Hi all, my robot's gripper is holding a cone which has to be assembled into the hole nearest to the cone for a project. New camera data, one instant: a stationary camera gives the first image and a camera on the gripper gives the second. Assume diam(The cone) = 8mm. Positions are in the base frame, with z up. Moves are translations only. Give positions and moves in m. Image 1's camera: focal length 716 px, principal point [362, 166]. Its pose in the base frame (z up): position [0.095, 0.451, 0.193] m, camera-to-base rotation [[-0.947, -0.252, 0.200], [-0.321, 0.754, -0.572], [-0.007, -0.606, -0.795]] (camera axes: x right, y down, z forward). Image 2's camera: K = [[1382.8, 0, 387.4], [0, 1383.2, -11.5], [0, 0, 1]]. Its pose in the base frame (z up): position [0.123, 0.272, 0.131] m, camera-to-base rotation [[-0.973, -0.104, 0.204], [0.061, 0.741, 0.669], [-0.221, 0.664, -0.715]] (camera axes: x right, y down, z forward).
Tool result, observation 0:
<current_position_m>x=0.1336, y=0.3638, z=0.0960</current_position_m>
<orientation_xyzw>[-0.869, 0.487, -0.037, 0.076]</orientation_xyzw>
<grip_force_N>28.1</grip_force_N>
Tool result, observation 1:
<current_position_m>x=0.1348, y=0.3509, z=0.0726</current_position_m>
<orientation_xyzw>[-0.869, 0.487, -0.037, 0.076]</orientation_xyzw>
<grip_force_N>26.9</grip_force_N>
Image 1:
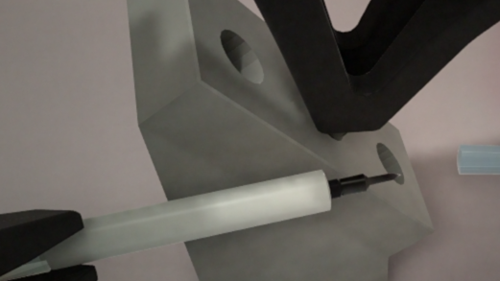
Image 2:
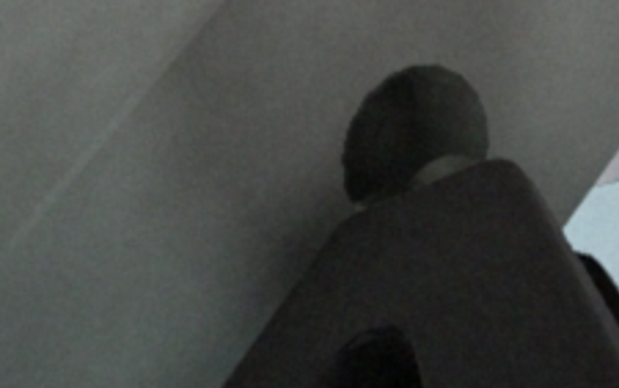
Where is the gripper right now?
x=0.1348, y=0.3509, z=0.0726

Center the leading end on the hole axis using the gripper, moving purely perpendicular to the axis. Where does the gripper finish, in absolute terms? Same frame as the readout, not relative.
x=0.1363, y=0.3470, z=0.0714
